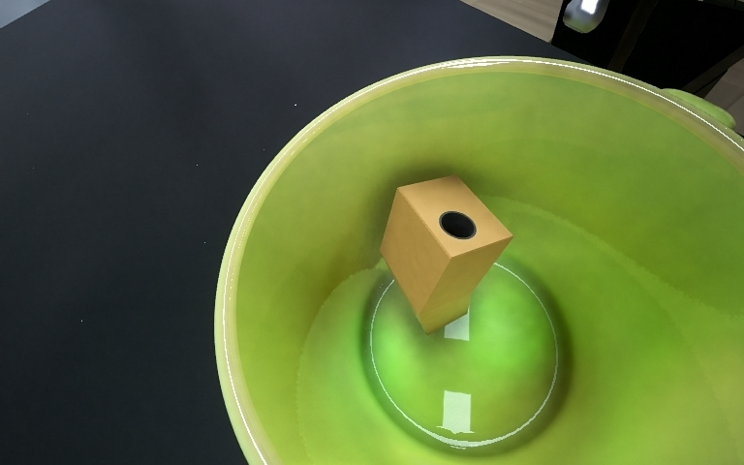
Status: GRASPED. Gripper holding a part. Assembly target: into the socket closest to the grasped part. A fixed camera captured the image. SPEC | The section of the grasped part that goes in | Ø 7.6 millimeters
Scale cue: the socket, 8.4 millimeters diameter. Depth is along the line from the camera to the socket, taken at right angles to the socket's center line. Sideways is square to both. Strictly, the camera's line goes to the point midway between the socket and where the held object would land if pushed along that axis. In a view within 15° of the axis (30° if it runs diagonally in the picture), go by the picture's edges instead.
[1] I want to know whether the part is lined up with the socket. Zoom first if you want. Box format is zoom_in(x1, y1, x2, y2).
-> zoom_in(370, 0, 690, 320)
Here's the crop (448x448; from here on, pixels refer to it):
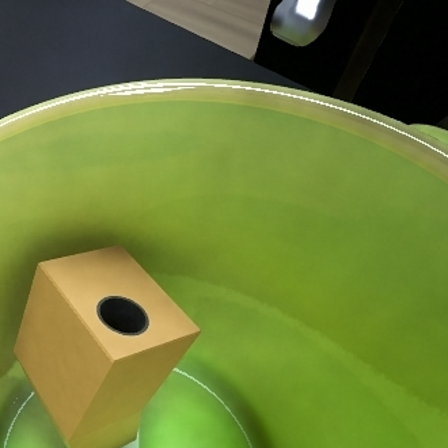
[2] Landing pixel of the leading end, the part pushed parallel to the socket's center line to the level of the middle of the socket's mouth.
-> (131, 317)
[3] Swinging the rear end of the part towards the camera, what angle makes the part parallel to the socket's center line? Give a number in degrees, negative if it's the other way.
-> +14
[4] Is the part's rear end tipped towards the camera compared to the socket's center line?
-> No
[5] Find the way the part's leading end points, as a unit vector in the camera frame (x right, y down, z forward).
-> [-0.37, 0.71, 0.60]
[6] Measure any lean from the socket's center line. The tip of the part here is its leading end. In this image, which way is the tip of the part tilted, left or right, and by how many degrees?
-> Left, 7 degrees
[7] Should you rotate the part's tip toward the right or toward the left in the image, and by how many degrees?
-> Toward the right, 7°
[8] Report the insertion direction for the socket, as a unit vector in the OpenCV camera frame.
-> [-0.15, 0.65, 0.74]
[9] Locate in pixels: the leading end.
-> (285, 40)
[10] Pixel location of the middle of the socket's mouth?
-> (122, 315)
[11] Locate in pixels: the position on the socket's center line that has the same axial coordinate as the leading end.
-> (269, 36)
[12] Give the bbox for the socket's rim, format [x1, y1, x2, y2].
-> [99, 298, 145, 333]
